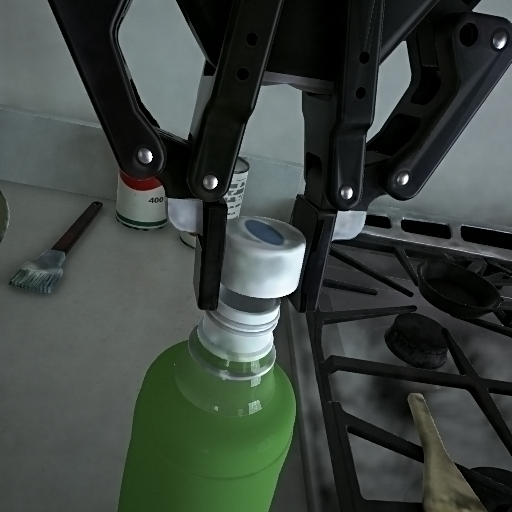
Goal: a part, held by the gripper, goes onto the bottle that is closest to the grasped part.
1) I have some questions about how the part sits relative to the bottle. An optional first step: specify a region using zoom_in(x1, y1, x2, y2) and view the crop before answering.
zoom_in(160, 190, 310, 340)
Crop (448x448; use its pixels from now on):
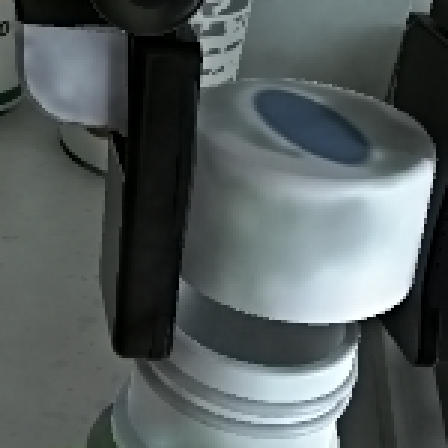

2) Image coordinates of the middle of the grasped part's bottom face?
(288, 255)

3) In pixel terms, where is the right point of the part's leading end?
(413, 278)

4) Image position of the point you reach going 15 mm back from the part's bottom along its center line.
(307, 141)

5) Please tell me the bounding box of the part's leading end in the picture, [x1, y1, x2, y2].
[162, 197, 413, 323]

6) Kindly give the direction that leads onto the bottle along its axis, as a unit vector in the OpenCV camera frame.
[-0.21, 0.85, 0.48]

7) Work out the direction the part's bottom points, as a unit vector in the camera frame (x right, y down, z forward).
[-0.15, 0.89, 0.44]

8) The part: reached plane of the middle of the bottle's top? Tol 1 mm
No

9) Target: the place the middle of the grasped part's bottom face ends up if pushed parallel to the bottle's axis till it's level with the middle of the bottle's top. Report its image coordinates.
(276, 302)

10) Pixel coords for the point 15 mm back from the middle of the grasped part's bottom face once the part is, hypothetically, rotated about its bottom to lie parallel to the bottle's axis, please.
(315, 145)

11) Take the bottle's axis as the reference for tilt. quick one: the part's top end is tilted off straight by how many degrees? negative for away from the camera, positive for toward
-3°

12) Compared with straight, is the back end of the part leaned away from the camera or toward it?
Away from the camera

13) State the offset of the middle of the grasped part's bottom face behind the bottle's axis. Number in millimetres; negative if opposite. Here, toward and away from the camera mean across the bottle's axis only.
2.2

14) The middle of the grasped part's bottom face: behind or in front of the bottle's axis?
Behind

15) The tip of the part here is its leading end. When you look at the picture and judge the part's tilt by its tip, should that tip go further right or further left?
The tip should go further left.

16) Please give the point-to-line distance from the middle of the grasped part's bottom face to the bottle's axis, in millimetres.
3.1 mm
